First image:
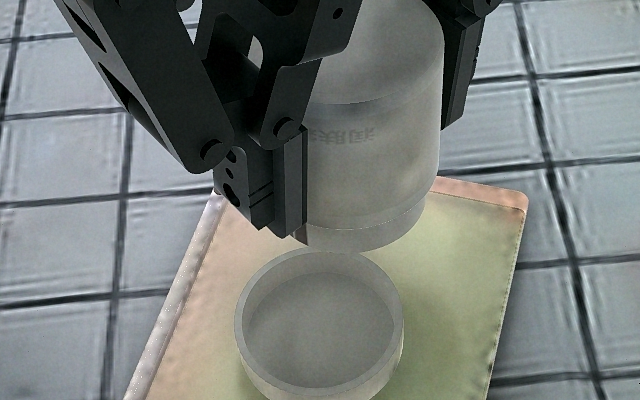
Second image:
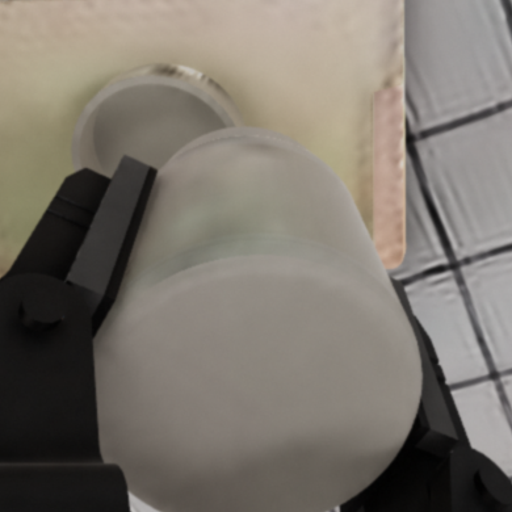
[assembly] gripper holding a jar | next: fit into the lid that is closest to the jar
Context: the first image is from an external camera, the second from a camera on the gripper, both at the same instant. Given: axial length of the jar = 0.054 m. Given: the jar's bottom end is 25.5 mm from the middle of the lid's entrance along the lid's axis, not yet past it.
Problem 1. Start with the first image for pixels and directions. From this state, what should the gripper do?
Swing the jar's back end 7 degrees toward the viewer, pivoting on its leading end. Move the jar 11.6 mm to the left and 22.6 mm toward the viewer. Then slide it straight in.
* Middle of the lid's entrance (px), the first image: x=318, y=317
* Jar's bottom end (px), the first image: x=348, y=193
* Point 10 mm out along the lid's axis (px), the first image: x=315, y=299
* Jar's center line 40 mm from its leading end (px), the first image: x=342, y=79
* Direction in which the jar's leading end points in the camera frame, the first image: [0.05, 0.67, 0.74]
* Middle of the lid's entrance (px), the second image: x=157, y=159
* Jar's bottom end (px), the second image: x=243, y=214
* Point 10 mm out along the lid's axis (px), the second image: x=148, y=175
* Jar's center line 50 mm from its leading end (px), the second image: x=254, y=385
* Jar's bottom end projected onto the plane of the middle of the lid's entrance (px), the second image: x=251, y=165
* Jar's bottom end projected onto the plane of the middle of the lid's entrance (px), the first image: x=351, y=244
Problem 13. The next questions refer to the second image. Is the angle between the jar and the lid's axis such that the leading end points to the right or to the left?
Left
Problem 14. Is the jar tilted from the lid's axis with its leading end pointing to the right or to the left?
Left
